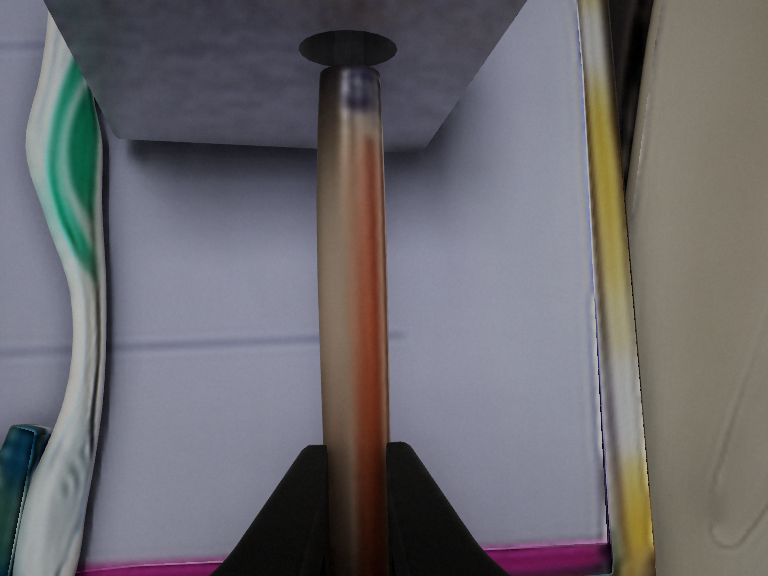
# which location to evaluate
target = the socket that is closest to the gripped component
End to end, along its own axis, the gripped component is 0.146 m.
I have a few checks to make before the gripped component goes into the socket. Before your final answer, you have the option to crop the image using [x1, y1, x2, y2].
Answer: [190, 0, 510, 320]
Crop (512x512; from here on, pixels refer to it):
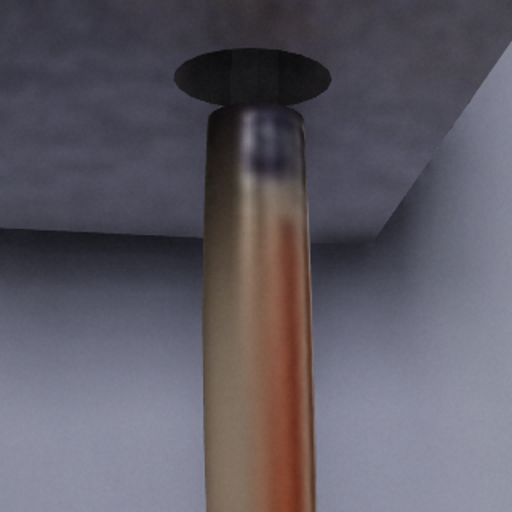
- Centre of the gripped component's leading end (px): (255, 119)
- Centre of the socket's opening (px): (252, 79)
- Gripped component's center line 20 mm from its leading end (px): (259, 321)
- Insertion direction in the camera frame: [0.00, -0.99, 0.13]
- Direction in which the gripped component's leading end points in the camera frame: [-0.02, -0.99, 0.15]
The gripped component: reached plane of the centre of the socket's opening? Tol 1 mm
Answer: No
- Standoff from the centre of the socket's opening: 3.2 mm
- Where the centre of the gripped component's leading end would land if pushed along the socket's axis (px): (255, 88)
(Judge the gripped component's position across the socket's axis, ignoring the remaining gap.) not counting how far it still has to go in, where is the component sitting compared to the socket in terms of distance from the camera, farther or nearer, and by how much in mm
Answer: farther, 1.9 mm
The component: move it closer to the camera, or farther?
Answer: Closer
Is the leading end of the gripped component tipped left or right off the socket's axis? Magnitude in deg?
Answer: 1 degree left
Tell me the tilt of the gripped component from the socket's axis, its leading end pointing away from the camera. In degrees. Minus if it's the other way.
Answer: 1
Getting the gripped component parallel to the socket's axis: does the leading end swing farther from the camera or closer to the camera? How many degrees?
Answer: 1 degree closer
